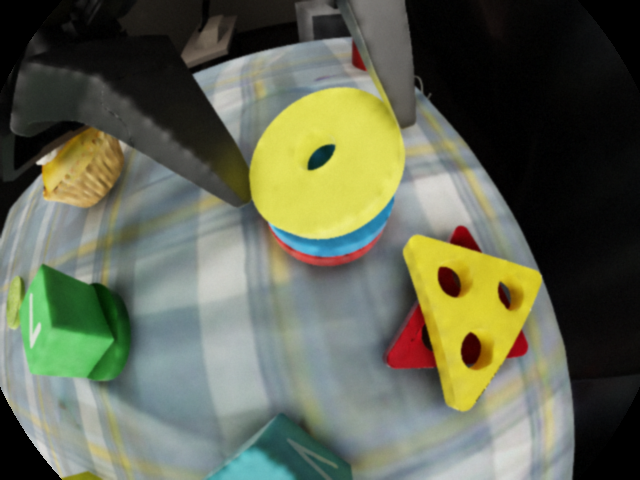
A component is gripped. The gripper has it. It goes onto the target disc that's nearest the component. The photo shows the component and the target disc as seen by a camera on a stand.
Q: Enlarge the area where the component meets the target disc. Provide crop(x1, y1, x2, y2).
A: crop(220, 80, 460, 320)
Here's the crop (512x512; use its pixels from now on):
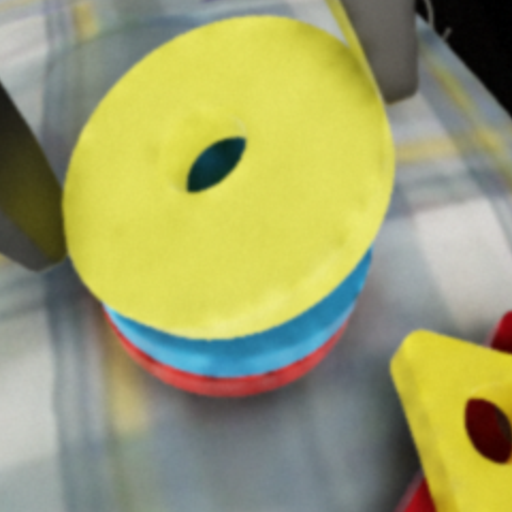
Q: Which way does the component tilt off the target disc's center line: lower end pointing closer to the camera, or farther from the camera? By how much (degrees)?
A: farther, 11°
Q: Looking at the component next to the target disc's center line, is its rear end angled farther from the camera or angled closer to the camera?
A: closer
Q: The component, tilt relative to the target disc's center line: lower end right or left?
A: right
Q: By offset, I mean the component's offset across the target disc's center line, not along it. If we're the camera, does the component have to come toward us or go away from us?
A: away from us
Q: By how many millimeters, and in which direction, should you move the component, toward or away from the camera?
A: 1 mm away from the camera
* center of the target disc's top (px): [227, 221]
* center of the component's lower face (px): [227, 176]
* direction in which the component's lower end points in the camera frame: [0.45, 0.19, 0.87]
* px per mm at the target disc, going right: 6.7
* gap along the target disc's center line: 11 mm
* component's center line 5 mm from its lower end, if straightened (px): [226, 150]
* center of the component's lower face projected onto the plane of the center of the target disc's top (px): [229, 225]
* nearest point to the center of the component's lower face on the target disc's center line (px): [225, 173]
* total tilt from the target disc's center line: 26°
